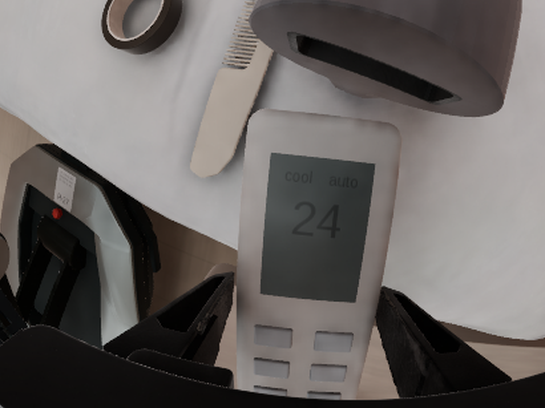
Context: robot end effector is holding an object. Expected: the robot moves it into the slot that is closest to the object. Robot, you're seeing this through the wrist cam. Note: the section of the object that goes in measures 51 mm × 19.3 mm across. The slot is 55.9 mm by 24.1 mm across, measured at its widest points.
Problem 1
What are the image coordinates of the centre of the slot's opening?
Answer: [372, 70]
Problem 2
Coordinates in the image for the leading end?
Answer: [326, 117]
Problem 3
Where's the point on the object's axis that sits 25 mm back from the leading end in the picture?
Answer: [318, 189]
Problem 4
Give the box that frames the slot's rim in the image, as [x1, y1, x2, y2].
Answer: [295, 33, 457, 102]
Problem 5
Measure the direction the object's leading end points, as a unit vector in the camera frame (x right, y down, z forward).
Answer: [0.11, -0.99, -0.07]
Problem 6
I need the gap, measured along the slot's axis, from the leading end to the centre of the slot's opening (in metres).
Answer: 0.021
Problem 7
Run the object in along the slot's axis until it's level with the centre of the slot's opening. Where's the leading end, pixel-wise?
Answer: [346, 61]
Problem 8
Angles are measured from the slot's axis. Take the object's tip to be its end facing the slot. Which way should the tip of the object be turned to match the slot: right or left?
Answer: Right
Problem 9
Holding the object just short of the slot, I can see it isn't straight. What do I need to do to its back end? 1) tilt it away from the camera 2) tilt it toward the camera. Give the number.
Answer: 1
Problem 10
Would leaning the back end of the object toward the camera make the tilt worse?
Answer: Yes
